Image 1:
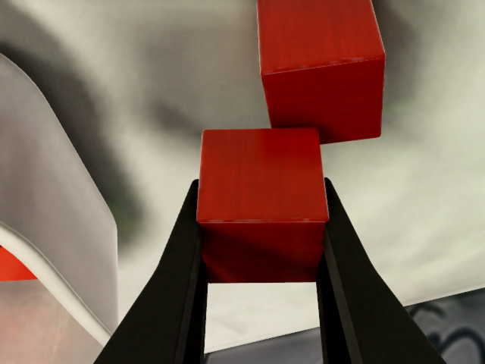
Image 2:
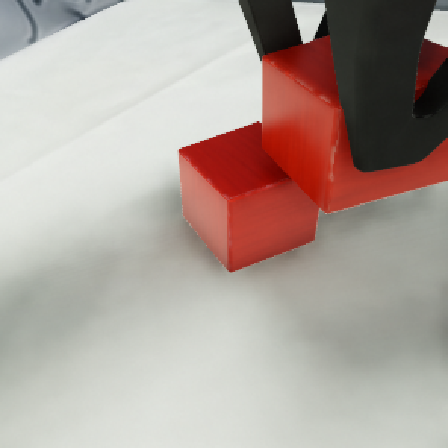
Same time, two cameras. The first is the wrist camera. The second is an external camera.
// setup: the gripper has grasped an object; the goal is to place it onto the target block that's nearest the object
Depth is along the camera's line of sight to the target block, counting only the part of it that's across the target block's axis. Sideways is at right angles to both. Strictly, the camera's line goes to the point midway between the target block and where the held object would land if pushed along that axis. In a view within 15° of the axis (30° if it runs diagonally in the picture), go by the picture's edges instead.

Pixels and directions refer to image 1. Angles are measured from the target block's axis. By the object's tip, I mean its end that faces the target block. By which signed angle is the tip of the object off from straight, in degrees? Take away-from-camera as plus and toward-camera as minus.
+2.8°

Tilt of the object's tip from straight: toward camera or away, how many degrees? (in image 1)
Away, 2.8°

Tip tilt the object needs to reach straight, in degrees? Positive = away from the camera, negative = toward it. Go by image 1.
-2.8°

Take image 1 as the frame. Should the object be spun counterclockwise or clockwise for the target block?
Counterclockwise

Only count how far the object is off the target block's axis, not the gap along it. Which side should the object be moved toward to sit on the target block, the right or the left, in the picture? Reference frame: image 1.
right

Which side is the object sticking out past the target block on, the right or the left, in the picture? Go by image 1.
left

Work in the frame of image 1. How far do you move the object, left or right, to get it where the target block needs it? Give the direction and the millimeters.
19.8 mm right

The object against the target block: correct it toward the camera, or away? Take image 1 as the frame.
toward the camera

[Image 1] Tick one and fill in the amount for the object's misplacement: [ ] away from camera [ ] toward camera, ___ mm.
Away from camera, 17.1 mm
